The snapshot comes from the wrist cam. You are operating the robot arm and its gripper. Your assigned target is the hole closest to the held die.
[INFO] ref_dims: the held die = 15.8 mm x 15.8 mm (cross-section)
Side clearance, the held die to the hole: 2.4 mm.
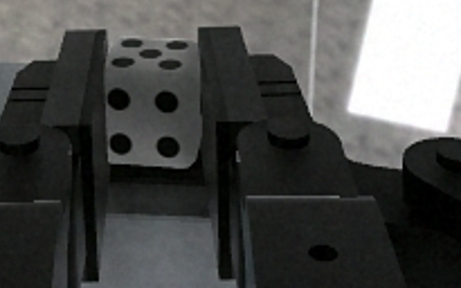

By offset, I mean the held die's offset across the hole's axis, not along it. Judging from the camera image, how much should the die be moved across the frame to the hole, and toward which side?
2 mm toward the right
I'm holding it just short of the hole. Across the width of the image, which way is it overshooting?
To the left.
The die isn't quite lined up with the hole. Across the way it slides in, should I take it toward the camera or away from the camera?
away
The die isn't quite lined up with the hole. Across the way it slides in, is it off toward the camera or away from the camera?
toward
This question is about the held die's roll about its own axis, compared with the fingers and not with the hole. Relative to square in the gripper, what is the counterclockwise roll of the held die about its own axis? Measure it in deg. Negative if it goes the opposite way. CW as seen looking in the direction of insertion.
-10
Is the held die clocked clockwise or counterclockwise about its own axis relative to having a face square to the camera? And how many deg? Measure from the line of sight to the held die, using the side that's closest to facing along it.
11° clockwise
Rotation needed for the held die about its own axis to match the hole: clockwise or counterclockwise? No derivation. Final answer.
Counterclockwise
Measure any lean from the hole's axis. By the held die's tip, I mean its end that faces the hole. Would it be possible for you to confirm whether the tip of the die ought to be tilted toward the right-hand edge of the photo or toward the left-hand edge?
It ought to be tilted toward the left-hand edge.
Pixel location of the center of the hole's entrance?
[163, 147]
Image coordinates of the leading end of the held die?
[153, 145]
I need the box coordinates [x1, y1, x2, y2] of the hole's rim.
[99, 117, 227, 181]
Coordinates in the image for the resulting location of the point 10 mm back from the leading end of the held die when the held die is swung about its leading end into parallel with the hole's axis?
[155, 87]
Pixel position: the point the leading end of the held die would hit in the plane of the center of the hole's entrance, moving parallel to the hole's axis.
[152, 170]
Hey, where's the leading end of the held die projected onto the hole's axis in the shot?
[164, 123]
